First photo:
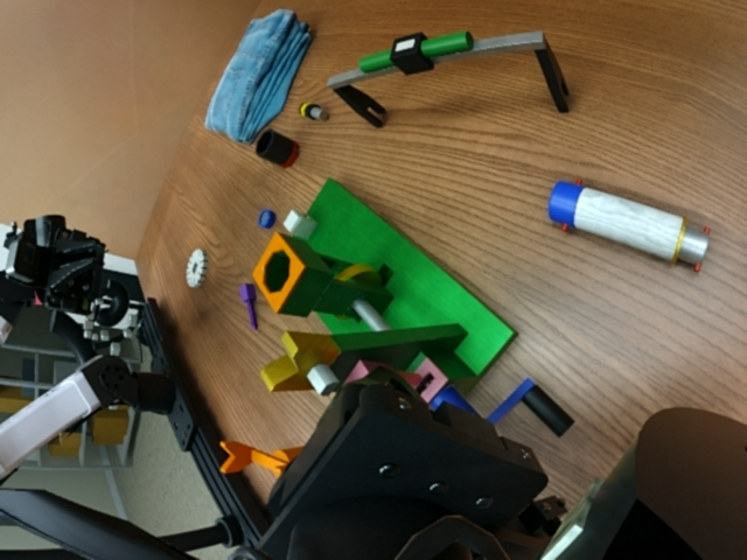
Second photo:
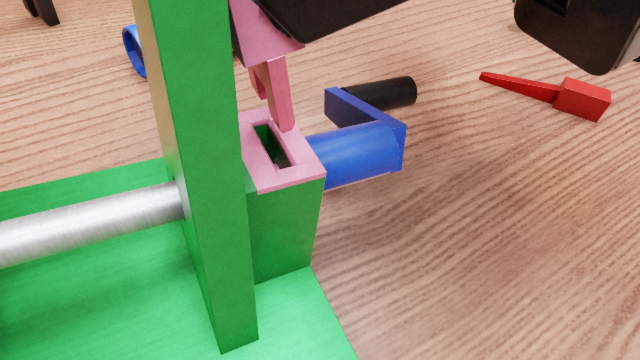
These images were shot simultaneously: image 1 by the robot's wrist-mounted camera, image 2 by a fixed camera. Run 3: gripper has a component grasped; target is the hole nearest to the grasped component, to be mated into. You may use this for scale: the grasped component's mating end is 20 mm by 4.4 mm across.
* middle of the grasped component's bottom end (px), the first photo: (413, 388)
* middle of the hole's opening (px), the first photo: (421, 386)
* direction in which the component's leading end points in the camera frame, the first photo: [0.73, 0.26, 0.63]
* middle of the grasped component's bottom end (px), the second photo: (273, 110)
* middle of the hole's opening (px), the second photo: (271, 142)
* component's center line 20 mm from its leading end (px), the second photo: (261, 46)
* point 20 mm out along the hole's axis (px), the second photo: (273, 82)
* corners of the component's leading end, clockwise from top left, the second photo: (254, 91), (266, 87), (295, 130), (281, 136)
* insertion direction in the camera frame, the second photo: [-0.11, 0.68, 0.72]
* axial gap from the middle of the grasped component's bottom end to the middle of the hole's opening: 10.9 mm
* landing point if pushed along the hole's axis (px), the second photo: (272, 140)
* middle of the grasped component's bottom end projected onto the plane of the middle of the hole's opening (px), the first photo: (422, 386)
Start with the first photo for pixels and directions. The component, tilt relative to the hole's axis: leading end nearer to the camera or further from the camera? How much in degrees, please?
nearer, 8.6°
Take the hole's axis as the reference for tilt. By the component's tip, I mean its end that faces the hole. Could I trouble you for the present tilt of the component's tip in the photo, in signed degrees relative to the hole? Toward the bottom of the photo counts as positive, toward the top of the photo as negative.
+7.9°
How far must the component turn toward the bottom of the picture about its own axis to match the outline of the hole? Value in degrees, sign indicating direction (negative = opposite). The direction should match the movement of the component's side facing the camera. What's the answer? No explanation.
1.2
